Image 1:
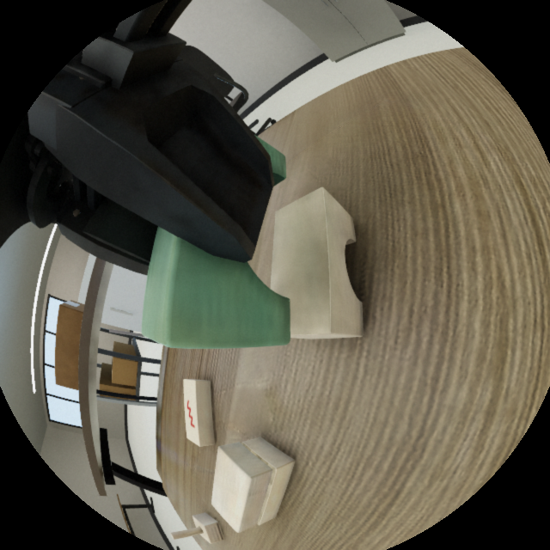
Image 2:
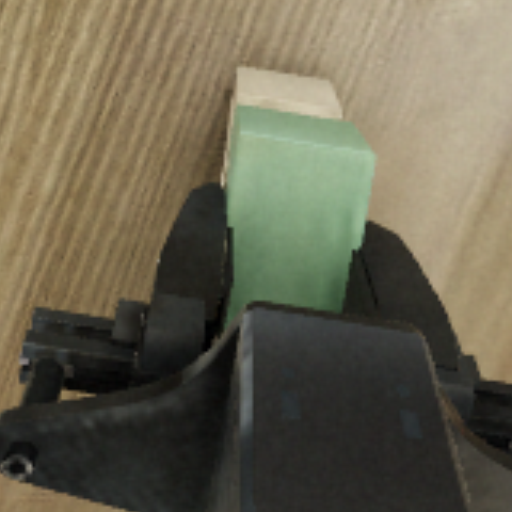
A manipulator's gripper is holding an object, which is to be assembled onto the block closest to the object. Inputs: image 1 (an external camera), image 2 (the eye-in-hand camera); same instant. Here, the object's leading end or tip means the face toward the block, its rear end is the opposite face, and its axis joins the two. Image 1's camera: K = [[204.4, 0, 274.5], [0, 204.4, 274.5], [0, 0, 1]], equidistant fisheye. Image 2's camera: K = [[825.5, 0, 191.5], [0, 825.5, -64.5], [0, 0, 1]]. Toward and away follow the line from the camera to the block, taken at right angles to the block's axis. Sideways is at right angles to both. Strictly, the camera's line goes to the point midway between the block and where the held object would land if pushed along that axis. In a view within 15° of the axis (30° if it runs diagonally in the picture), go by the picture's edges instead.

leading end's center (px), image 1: [255, 245]
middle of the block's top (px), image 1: [296, 257]
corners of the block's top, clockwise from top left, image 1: [274, 210], [322, 185], [330, 334], [265, 336]
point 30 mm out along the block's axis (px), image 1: [235, 224]
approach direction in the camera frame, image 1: [0.71, 0.28, 0.65]
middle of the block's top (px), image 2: [272, 206]
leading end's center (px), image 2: [275, 228]
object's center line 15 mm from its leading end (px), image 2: [280, 253]
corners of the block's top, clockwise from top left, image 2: [236, 92], [344, 109], [307, 317], [203, 299]
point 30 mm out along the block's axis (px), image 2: [277, 260]
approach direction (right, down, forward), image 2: [0.05, -0.12, 0.99]
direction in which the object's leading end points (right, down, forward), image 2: [0.03, -0.04, 1.00]
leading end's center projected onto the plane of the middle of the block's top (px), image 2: [272, 191]
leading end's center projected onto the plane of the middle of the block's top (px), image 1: [298, 266]

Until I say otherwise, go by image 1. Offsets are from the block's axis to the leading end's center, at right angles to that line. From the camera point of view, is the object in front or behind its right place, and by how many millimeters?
In front, 3.1 mm

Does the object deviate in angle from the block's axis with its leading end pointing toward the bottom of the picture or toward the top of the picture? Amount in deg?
4° up

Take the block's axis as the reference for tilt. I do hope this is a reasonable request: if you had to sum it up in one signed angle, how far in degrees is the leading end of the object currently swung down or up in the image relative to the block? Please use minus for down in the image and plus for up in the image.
+4°

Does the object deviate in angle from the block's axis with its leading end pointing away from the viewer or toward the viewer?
away

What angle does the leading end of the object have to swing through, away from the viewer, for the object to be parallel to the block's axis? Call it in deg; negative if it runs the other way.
-2

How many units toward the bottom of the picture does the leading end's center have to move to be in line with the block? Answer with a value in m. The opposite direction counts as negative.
-0.0030

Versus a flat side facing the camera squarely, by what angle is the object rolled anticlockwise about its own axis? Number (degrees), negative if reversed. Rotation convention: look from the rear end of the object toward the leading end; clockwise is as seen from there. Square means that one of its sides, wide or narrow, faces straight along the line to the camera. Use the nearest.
30

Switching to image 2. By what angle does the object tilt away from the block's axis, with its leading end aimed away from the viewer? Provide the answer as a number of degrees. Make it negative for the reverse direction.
5
